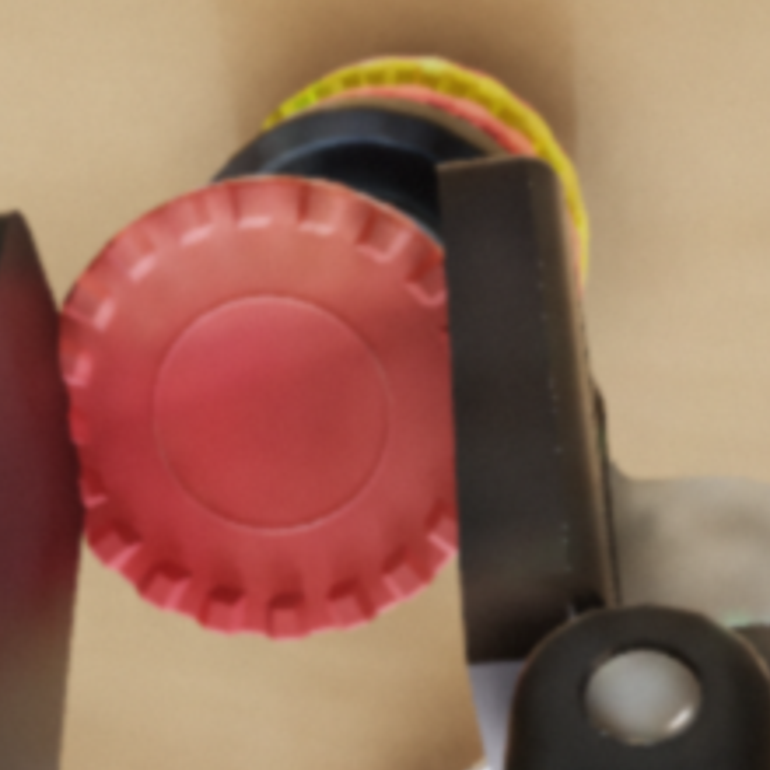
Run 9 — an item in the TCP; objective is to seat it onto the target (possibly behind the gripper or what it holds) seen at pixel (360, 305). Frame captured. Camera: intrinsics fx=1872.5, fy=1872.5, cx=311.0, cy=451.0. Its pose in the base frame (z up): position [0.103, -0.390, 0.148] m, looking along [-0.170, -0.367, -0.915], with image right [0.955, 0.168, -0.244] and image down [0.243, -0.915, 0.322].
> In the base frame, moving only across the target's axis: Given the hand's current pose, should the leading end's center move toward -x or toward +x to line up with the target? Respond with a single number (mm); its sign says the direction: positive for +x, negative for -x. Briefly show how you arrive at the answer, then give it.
Move to the right ≈ 1.1 mm, along [0.98, 0.17, 0.00]
Move toward the bottom of the picture ≈ -1.5 mm, along [0.17, -0.98, 0.00]
x: 1.1 × 0.98 + -1.5 × 0.17 = 0.8 mm
Answer: 0.8

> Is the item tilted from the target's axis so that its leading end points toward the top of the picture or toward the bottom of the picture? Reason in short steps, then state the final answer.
Leading end at [277, 402]
10 mm back along its center line: [259, 432]
If it were straight, that would be at [237, 448]
The difference has a component of 16.5 px toward the top of the picture
At about 14.5 px/mm, that's 16.5 / 14.5 = 1.1 mm
Its tail end leans asin(1.1 / 10) = 6° that way, so its leading end points toward the bottom of the picture
Answer: Down

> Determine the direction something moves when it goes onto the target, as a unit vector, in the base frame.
[0.00, 0.00, -1.00]

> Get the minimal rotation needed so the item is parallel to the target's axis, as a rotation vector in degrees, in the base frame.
[8, -7, 0]

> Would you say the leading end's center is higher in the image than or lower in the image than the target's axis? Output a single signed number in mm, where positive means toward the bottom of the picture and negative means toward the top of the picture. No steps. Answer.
1.5

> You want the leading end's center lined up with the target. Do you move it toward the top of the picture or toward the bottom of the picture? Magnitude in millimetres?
1.5 mm up

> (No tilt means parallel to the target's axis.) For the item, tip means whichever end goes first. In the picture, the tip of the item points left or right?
left

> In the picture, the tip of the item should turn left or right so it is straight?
right

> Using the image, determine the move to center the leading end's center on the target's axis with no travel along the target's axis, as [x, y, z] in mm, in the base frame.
[0.8, 1.7, 0.0]
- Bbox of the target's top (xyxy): [172, 105, 559, 492]
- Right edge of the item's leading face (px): [505, 413]
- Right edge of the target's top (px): [560, 318]
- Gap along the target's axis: 21.7 mm
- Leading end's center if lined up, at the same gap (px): [292, 383]
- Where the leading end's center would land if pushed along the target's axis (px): [347, 322]
